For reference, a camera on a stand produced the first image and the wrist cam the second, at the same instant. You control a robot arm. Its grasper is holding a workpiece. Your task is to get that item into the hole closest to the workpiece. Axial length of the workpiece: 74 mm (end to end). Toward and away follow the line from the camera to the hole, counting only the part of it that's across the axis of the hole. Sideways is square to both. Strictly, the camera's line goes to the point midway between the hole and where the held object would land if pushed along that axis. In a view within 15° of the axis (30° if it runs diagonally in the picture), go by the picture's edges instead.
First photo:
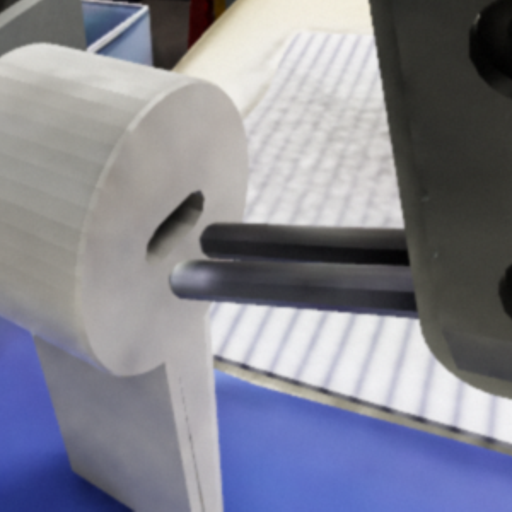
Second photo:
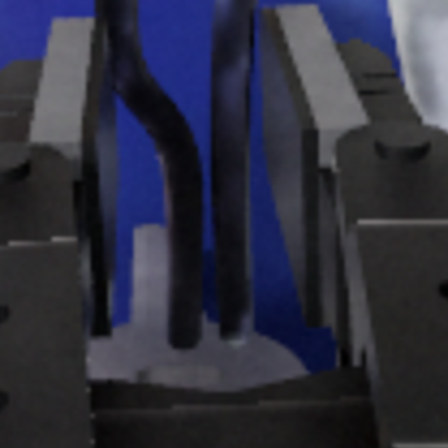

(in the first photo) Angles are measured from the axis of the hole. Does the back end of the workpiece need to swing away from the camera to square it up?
Yes

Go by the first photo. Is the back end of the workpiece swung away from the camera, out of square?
No

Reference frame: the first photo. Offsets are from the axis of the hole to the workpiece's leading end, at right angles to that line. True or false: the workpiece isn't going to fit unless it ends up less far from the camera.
False

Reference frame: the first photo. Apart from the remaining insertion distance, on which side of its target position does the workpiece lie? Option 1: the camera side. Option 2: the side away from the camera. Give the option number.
1

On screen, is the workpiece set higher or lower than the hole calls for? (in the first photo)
lower

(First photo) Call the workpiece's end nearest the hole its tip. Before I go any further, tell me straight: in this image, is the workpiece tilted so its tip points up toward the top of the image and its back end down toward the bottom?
No

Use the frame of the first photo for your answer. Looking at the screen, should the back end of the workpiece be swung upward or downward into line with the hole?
downward
